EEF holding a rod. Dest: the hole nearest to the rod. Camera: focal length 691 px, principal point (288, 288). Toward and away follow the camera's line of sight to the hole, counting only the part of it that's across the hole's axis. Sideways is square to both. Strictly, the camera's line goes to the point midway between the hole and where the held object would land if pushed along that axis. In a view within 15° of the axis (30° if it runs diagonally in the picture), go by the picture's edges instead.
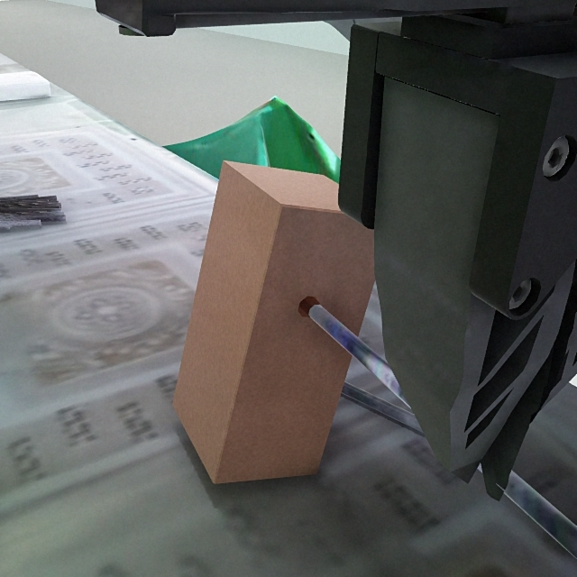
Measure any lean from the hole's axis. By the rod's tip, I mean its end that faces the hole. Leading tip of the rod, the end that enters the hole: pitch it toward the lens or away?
Away
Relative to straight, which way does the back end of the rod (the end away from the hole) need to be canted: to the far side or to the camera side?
Camera side
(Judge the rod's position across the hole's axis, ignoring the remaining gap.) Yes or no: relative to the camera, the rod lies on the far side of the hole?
Yes
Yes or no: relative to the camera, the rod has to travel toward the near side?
Yes
